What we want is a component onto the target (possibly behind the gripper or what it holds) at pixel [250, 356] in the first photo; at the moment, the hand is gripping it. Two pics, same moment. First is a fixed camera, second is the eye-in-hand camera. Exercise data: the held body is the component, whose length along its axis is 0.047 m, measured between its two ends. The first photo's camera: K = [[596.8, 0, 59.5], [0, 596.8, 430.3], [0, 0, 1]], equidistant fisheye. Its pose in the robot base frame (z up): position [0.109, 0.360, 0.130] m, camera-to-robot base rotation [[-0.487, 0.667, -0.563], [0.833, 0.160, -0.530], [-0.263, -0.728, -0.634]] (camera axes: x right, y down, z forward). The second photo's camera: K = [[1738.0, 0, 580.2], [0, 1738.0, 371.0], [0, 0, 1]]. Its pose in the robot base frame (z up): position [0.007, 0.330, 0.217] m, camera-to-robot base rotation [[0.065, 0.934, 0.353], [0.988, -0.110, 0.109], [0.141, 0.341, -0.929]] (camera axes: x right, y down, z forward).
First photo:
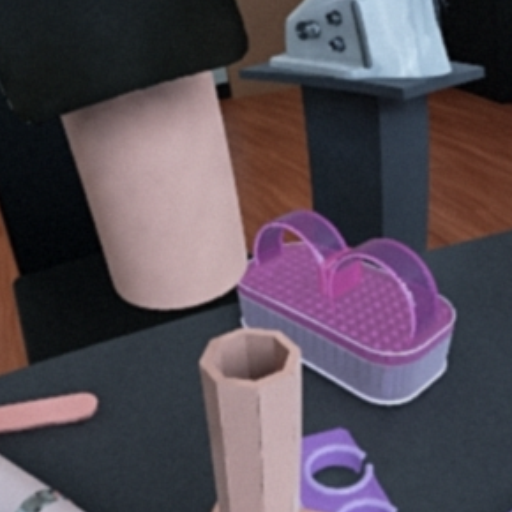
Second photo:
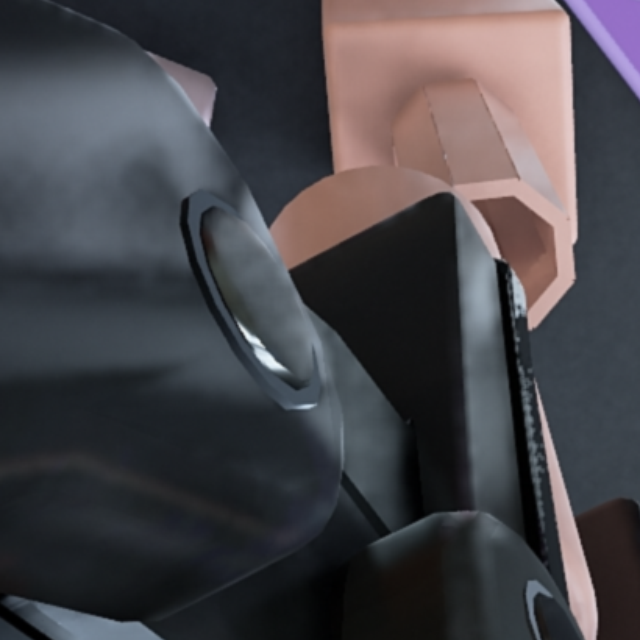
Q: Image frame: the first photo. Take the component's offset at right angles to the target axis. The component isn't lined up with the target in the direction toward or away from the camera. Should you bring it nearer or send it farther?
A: Nearer
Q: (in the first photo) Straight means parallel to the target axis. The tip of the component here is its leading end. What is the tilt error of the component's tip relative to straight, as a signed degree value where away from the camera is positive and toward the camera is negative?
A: +6°
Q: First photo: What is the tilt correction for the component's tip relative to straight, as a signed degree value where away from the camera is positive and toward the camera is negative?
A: -6°
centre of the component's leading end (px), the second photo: (380,281)
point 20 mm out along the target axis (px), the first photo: (234,216)
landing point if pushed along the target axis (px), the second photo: (375,239)
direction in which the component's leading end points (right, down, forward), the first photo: [0.30, 0.65, 0.69]
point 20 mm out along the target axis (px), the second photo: (521,339)
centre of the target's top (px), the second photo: (494,259)
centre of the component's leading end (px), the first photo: (179,267)
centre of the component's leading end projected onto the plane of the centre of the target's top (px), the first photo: (192,337)
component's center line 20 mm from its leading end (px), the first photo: (144,126)
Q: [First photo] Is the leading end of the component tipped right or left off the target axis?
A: right
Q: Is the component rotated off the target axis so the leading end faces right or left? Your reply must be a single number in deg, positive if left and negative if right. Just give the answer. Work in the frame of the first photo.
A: -2
